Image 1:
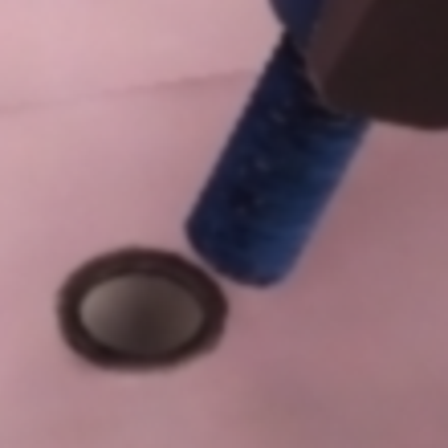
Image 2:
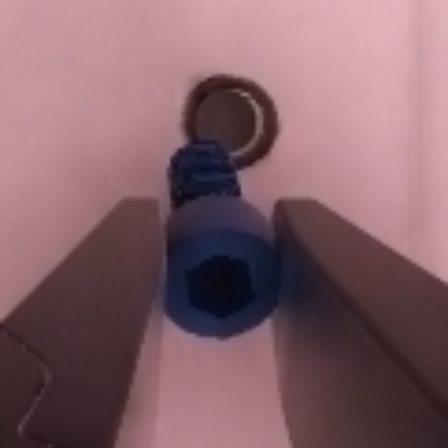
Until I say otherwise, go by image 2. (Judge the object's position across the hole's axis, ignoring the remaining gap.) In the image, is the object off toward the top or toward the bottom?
Bottom
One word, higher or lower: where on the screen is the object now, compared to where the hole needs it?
lower
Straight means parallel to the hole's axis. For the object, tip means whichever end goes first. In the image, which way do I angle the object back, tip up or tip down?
Tip down
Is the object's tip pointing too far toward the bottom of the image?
No
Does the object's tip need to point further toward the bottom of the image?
Yes
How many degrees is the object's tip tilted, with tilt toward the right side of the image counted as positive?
-2°
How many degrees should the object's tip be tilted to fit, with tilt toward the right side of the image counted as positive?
2°
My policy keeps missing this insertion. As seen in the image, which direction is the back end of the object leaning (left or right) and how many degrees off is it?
Right, 2 degrees
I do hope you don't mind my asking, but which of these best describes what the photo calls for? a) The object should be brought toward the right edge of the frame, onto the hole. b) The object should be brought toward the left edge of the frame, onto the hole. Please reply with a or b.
a
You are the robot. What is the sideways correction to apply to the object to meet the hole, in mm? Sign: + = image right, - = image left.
+4.0 mm
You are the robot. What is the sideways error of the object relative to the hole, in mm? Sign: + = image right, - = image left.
-4.0 mm
